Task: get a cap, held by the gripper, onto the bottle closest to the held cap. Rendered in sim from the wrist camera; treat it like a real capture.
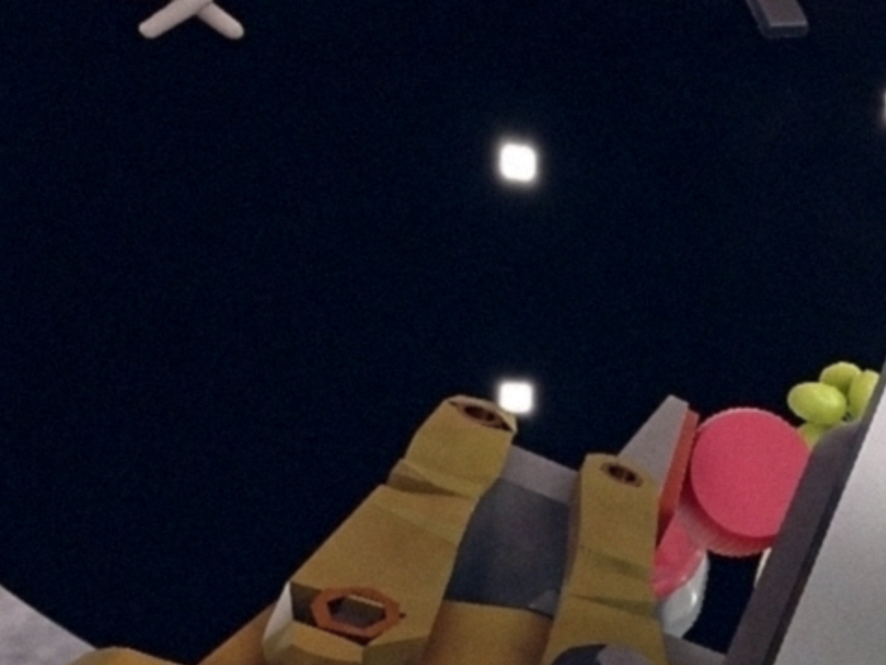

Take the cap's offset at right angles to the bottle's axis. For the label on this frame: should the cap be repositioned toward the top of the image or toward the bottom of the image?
Bottom
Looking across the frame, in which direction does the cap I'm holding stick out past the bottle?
To the right.
